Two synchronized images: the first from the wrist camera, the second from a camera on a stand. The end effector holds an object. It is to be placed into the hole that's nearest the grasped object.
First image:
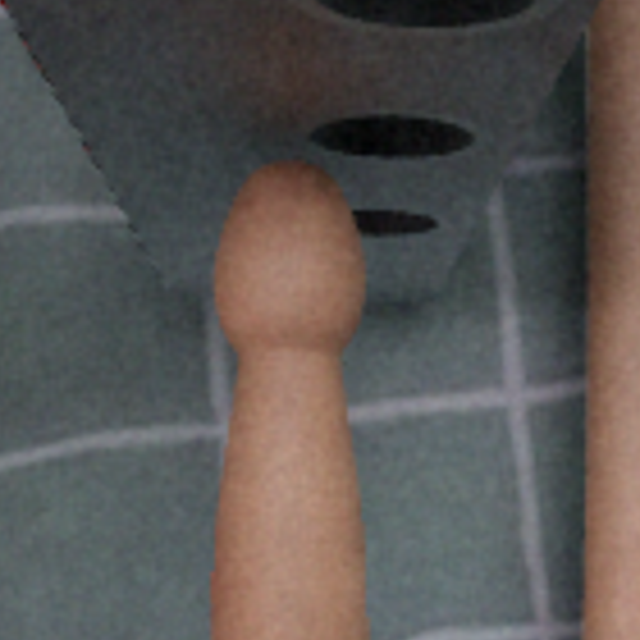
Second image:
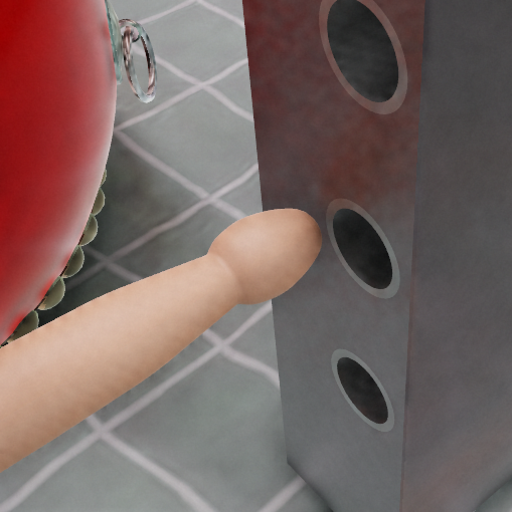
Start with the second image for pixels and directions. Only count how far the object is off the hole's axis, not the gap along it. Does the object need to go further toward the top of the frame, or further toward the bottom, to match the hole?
Further toward the bottom
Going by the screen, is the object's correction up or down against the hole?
The correction is down on the screen.
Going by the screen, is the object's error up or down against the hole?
The error is up on the screen.
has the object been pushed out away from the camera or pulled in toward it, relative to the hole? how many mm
pushed out away from the camera, 6 mm
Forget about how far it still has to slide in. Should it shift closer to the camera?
Yes
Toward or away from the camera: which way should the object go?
Toward the camera
